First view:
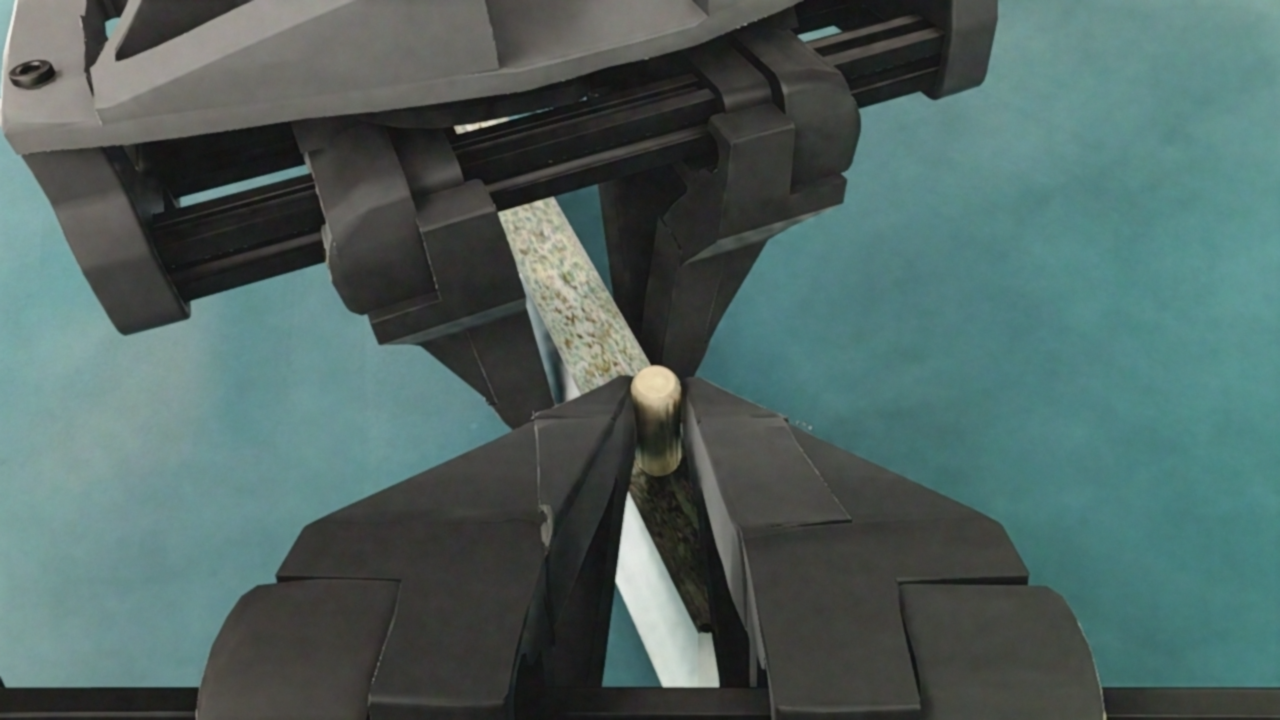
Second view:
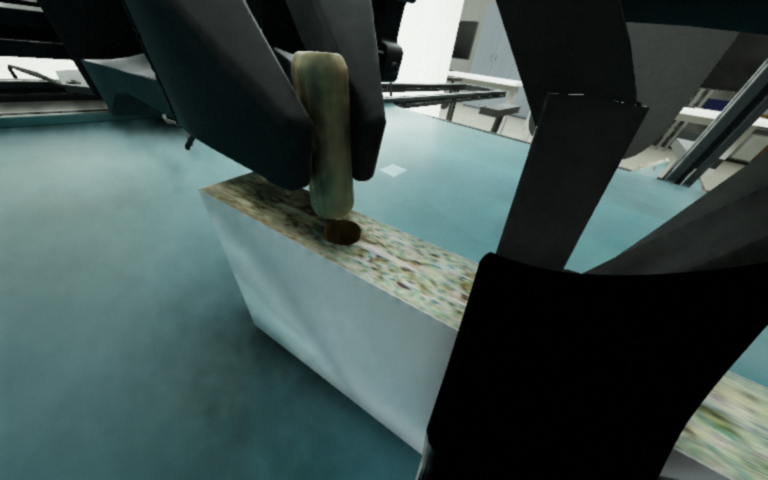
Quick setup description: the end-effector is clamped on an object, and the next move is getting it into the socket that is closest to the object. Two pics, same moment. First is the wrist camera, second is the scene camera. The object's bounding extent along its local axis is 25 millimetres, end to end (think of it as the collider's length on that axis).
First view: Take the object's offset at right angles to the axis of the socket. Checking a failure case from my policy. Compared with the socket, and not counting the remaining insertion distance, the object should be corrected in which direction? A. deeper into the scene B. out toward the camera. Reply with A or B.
A

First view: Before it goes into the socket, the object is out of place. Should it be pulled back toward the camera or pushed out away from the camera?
Pushed out

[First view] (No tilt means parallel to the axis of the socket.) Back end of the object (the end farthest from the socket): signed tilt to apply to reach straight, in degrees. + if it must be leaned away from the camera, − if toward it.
6°

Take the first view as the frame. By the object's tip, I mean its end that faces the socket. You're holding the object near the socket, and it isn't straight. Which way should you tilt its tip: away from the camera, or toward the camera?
toward
